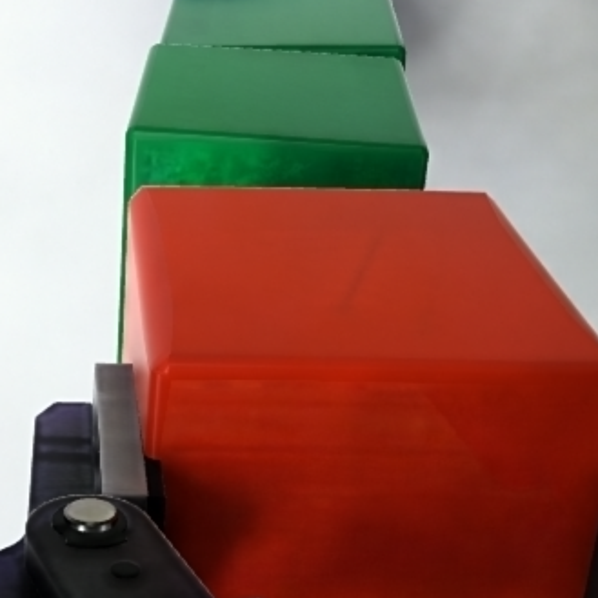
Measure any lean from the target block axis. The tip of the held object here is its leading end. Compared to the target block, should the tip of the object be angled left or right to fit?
Right.

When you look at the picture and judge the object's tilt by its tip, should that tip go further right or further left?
The tip should go further right.

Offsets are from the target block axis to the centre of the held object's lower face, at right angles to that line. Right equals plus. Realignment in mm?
-4.8 mm

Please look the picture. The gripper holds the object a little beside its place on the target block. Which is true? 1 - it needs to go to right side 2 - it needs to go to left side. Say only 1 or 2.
2

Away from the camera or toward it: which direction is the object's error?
Toward the camera.

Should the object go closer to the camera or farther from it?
Farther

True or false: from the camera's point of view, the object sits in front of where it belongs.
True
